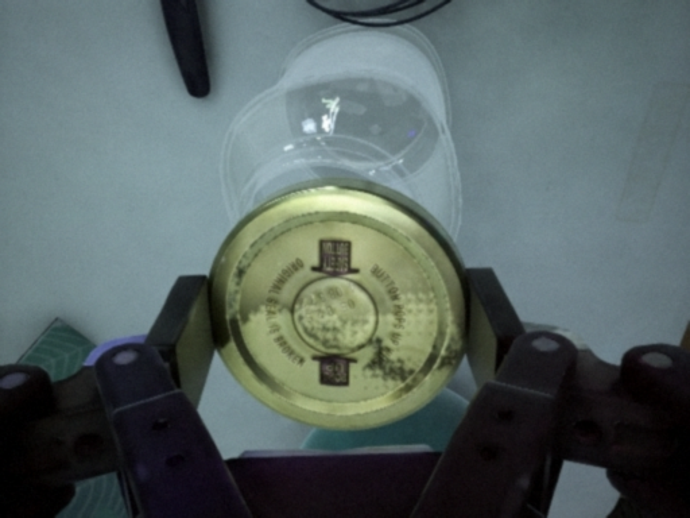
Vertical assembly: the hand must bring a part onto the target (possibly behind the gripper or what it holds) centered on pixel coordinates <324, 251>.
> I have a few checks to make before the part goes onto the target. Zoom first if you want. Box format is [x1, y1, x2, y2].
[180, 80, 610, 510]
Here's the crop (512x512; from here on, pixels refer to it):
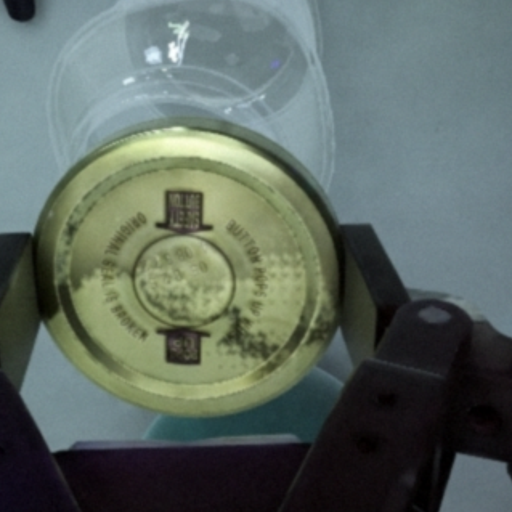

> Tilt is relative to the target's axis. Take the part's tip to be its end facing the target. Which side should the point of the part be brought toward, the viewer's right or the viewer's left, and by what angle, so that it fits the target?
The viewer's left, 1.9°

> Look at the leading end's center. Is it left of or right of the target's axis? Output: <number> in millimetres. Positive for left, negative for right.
-7.5

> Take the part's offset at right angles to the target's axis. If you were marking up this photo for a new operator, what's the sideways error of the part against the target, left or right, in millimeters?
Right, 7.5 mm

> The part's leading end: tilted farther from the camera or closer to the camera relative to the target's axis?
Farther

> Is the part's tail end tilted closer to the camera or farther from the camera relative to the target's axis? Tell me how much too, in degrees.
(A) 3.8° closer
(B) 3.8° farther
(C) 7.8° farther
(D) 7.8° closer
D

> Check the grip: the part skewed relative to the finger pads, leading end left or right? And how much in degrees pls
Right, 6.6°
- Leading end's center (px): (190, 265)
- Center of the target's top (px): (171, 204)
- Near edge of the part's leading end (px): (227, 120)
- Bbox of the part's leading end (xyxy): [41, 116, 344, 395]
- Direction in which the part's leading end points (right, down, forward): [0.11, -0.34, 0.93]
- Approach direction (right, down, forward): [0.10, -0.47, 0.88]
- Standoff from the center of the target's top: 26.6 mm
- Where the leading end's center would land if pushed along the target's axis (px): (201, 208)
